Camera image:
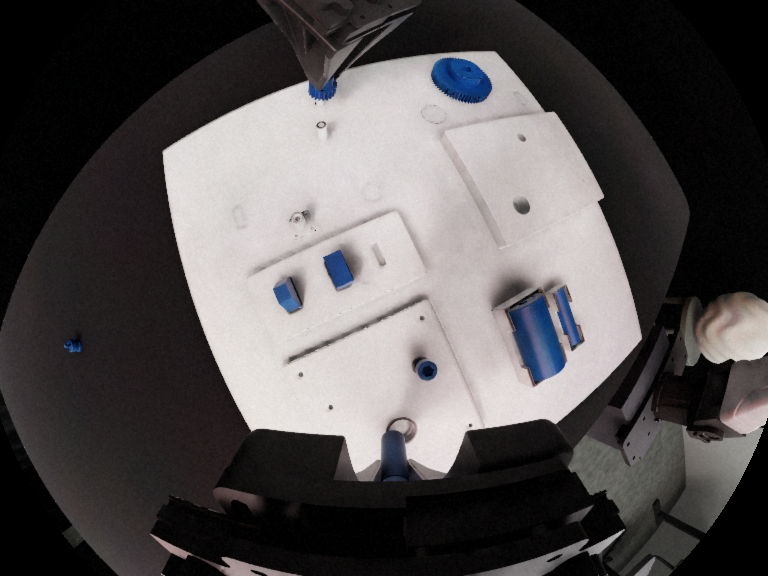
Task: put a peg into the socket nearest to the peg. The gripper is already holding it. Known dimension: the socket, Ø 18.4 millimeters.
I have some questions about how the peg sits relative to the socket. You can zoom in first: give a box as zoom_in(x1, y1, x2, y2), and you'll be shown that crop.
zoom_in(360, 400, 460, 500)
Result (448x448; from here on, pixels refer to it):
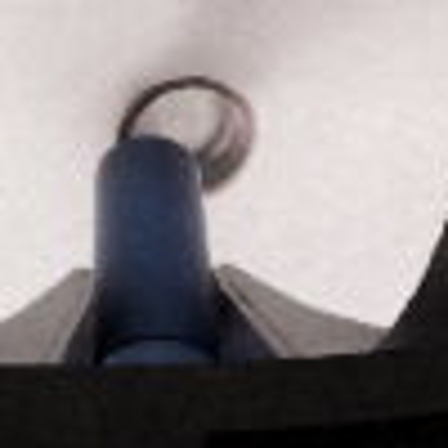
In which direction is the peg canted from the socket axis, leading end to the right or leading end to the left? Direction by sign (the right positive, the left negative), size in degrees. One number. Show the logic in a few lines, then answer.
Leading end at [147, 177]
30 mm back along its center line: [153, 293]
If it were straight, that would be at [182, 272]
The difference has a component of 34.8 px to the left
At about 7.88 px/mm, that's 34.8 / 7.88 = 4.4 mm
Its back end leans asin(4.4 / 30) = 8° that way, so its leading end points to the right
So: 8
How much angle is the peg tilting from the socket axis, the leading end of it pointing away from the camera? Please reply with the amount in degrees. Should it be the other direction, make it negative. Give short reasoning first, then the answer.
Leading end at [147, 177]
30 mm back along its center line: [153, 293]
If it were straight, that would be at [182, 272]
The difference has a component of 10.9 px further from the camera
At about 6.35 px/mm, that's 10.9 / 6.35 = 1.7 mm
Its back end leans asin(1.7 / 30) = 3° that way, so its leading end points nearer to the camera
So: -3
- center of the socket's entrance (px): [188, 140]
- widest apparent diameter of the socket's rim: 119 px
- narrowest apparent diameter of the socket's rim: 102 px
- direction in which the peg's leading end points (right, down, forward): [0.01, -0.01, 1.00]
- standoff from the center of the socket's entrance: 9.8 mm
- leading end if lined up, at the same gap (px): [200, 165]
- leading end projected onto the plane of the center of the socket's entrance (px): [138, 151]
